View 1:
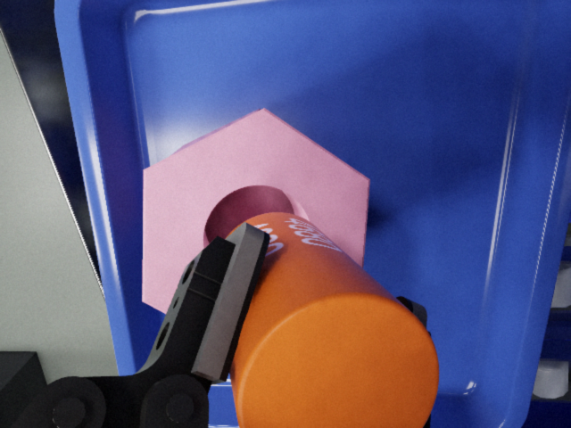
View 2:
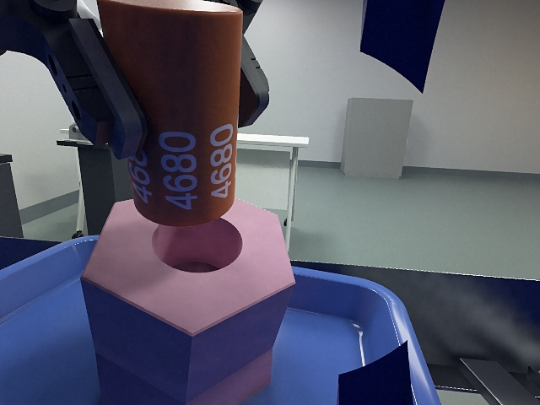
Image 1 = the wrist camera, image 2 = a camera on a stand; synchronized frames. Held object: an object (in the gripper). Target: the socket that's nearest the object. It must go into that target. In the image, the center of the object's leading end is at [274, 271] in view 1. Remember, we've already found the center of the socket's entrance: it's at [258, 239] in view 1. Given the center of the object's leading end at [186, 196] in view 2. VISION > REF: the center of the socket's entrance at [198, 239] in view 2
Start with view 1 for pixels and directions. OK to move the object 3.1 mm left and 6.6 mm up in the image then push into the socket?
No. Tilt the object's rear end 3 deg left and 5 deg up in the image, pivoting on its leading end. Then make that move, and guide it straight in.
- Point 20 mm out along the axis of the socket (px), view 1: [264, 250]
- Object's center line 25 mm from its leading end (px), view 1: [289, 298]
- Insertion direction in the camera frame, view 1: [-0.16, -0.14, 0.98]
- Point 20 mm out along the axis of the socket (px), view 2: [201, 207]
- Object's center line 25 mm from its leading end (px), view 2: [182, 146]
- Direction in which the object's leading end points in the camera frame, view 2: [-0.10, 0.81, 0.58]
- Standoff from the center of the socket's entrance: 25.1 mm
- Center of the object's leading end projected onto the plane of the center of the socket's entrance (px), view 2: [183, 238]
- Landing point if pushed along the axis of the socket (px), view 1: [266, 255]
